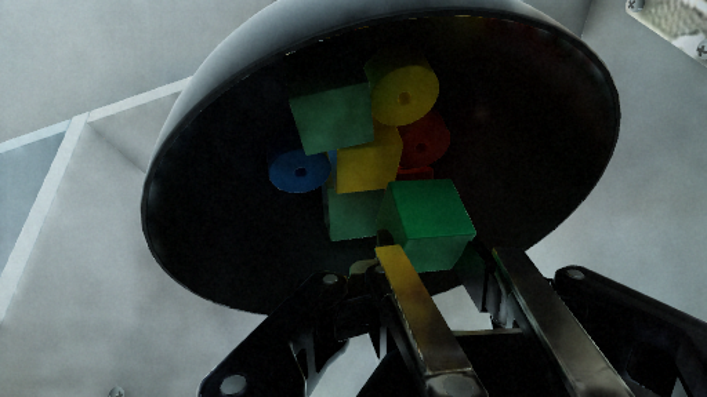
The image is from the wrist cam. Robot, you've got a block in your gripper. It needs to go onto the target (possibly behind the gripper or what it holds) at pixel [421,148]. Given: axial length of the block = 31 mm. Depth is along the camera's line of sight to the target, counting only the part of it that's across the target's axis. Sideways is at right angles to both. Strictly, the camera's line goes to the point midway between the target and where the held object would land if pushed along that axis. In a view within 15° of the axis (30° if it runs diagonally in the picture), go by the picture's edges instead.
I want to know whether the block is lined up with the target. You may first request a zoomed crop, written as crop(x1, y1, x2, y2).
crop(320, 80, 520, 280)
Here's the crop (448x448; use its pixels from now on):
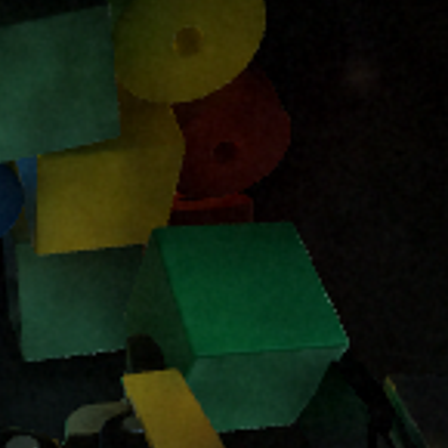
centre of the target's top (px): (226, 152)
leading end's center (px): (203, 270)
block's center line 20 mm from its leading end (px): (231, 345)
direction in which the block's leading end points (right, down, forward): [-0.18, -0.77, 0.61]
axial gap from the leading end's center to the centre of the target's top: 26.9 mm
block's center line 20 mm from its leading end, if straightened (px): (232, 346)
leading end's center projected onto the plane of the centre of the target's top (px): (171, 183)
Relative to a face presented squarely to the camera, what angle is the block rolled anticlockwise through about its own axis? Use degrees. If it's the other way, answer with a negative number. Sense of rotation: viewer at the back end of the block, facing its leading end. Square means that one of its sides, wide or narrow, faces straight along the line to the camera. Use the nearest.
-27
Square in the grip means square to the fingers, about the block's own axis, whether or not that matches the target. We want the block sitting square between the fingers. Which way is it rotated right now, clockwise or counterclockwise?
Right now it's rotated clockwise, by 9°.
